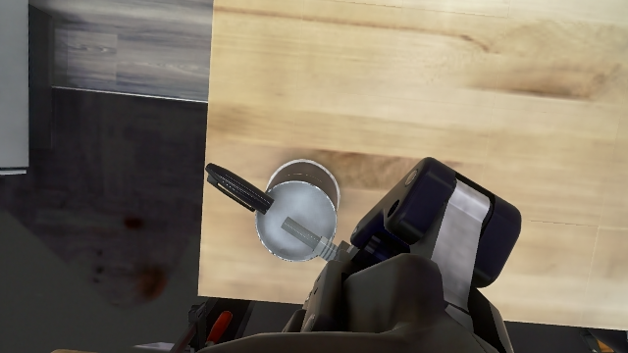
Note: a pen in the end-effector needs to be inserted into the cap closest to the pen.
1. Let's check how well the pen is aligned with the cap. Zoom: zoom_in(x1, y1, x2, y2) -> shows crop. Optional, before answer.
zoom_in(230, 180, 330, 280)
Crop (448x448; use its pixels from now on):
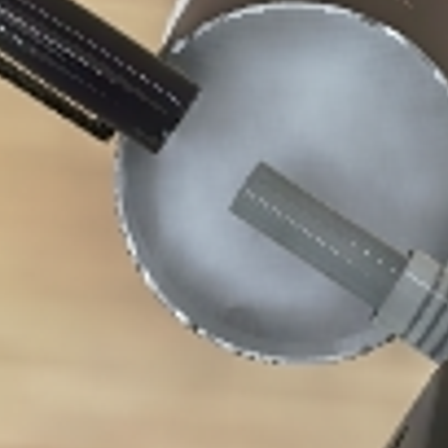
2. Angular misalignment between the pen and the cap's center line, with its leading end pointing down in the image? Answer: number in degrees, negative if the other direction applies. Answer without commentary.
0
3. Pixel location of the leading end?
(245, 185)
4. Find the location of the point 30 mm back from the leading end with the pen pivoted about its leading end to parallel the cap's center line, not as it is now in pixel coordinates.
(407, 293)
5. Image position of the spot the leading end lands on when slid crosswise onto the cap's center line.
(252, 170)
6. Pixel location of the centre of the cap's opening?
(179, 121)
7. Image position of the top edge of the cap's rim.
(198, 93)
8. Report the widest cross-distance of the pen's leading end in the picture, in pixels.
61 px
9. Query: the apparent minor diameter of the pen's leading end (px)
5 px
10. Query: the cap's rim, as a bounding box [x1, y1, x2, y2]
[160, 93, 198, 149]
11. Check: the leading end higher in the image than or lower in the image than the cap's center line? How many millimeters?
lower, 3 mm
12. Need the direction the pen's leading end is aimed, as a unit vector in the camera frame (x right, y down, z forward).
[-0.84, -0.54, 0.09]
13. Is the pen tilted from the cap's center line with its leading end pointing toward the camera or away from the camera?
away
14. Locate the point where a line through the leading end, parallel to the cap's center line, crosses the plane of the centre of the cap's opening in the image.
(169, 134)
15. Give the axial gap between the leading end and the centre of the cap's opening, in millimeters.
14 mm
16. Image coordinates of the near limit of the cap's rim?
(179, 120)
